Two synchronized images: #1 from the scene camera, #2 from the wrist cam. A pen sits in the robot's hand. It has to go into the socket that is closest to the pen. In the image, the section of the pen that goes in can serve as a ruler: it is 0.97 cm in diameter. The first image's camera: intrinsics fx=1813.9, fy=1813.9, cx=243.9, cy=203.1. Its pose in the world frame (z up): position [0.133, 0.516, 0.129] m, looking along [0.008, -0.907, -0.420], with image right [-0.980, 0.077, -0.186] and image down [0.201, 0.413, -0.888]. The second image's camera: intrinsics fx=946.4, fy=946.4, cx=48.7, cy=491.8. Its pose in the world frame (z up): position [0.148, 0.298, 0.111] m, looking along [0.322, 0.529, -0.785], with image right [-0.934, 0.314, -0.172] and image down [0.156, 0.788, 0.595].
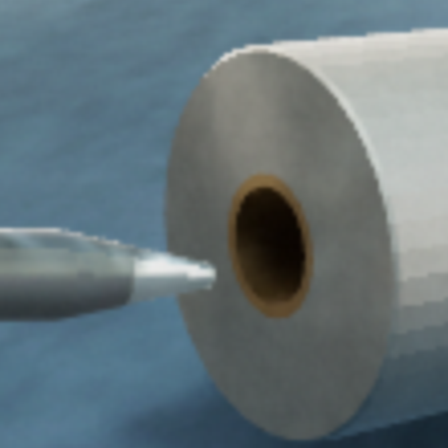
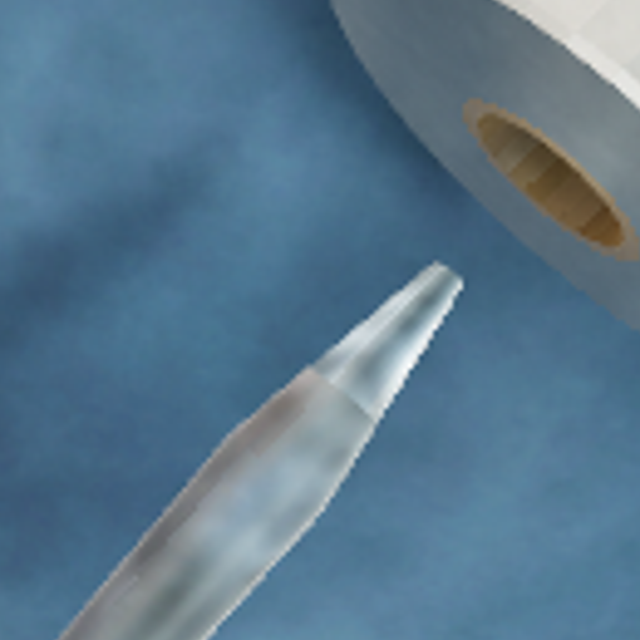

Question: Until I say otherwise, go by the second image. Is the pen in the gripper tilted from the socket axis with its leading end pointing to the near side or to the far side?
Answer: far side

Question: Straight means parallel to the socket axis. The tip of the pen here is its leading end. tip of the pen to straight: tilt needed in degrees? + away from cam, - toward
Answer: -7°

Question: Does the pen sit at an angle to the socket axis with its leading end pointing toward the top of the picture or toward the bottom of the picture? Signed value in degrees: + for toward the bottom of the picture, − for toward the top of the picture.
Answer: -6

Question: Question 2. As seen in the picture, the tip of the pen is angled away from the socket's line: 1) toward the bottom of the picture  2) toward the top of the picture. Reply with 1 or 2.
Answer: 2

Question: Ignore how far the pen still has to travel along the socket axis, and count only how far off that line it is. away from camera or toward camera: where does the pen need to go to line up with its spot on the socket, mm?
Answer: toward camera, 2.1 mm

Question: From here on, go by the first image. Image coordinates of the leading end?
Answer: [207, 275]

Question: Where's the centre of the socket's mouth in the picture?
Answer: [269, 246]

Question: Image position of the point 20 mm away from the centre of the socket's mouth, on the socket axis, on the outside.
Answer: [120, 270]

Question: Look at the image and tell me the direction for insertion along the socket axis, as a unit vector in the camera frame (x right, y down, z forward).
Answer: [0.82, -0.12, 0.56]

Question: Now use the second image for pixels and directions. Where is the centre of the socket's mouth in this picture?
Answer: [548, 181]

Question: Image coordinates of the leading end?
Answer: [448, 274]

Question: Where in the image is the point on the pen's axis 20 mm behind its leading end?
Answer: [279, 467]

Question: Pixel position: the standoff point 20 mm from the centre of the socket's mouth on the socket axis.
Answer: [342, 376]

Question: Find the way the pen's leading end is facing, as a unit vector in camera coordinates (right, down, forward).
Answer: [0.63, -0.76, -0.17]

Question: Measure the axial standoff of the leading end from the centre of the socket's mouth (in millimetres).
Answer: 8.9 mm

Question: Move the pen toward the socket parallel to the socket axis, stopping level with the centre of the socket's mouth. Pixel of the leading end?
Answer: [541, 185]

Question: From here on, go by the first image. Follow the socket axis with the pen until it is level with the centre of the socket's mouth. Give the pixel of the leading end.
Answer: [272, 264]

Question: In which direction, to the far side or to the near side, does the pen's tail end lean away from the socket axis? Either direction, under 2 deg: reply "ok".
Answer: near side
